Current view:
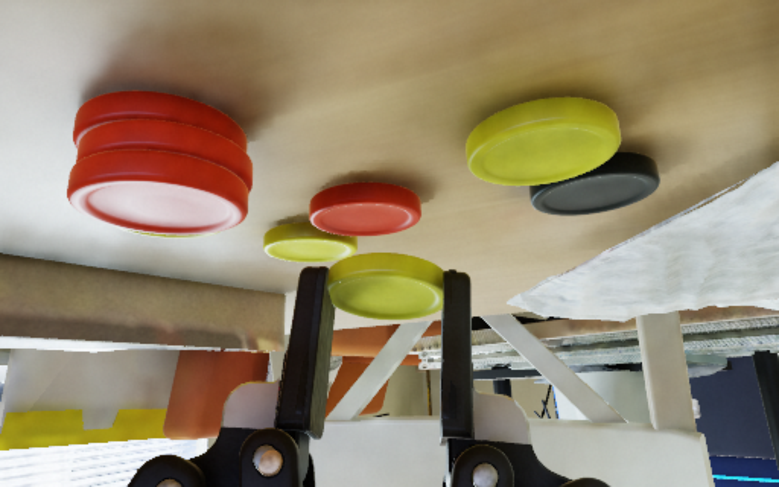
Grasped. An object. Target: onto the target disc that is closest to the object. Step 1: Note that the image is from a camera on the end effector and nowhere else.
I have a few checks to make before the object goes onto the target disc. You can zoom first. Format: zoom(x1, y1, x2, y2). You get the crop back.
zoom(230, 60, 530, 360)
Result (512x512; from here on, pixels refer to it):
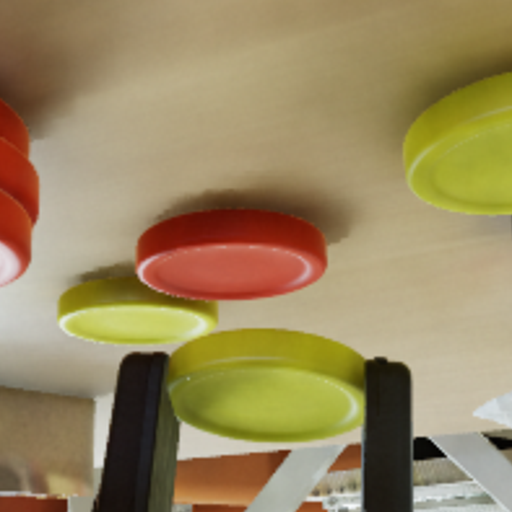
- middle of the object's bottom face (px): (269, 373)
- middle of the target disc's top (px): (232, 275)
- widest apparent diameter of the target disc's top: 191 px
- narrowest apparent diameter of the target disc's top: 61 px
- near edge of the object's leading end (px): (272, 325)
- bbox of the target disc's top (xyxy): [136, 241, 327, 302]
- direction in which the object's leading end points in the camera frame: [0.04, -0.88, 0.47]
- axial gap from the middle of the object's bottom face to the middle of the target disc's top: 19 mm
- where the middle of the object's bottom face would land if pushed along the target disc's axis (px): (265, 255)
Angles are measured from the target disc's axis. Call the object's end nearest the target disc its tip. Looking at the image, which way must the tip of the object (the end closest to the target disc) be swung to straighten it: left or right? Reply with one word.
left
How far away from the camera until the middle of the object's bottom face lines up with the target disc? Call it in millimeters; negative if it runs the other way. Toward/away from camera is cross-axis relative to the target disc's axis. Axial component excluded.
+9
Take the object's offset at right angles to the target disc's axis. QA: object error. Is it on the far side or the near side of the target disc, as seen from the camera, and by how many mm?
Near side, 9 mm
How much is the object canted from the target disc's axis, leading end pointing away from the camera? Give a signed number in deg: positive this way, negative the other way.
+12
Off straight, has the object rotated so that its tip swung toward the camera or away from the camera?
Away from the camera
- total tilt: 13 degrees
